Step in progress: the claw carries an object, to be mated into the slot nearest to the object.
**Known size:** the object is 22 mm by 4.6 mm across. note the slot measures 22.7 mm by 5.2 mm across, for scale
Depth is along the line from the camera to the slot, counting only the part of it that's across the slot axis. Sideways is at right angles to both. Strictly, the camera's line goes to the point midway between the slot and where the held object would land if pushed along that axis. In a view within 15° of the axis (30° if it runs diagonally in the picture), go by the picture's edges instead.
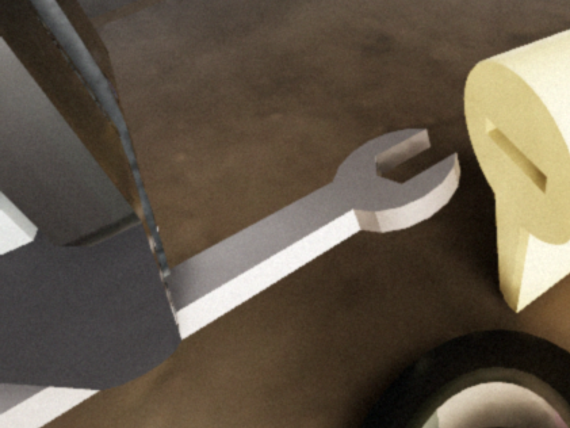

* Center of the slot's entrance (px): (513, 152)
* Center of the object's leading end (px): (442, 149)
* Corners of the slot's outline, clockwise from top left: (485, 116), (547, 176), (545, 194), (485, 132)
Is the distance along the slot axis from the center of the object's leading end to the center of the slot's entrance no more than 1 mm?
No
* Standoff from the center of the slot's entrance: 16.1 mm
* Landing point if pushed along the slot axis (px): (508, 118)
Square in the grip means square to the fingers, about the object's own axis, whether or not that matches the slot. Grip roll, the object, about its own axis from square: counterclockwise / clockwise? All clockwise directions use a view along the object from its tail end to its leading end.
Counterclockwise
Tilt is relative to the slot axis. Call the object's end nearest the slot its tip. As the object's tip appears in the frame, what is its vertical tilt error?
Tip tilted up
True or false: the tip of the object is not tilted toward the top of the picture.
False
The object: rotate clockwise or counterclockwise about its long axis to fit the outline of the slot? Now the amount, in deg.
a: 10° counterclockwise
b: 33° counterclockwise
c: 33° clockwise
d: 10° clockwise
d
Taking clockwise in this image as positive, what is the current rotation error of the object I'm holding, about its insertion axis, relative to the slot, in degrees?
-10°
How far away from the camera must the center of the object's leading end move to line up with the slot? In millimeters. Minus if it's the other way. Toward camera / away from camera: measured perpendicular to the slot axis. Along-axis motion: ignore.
5.0
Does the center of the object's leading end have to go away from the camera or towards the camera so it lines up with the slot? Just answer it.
Away
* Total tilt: 5°
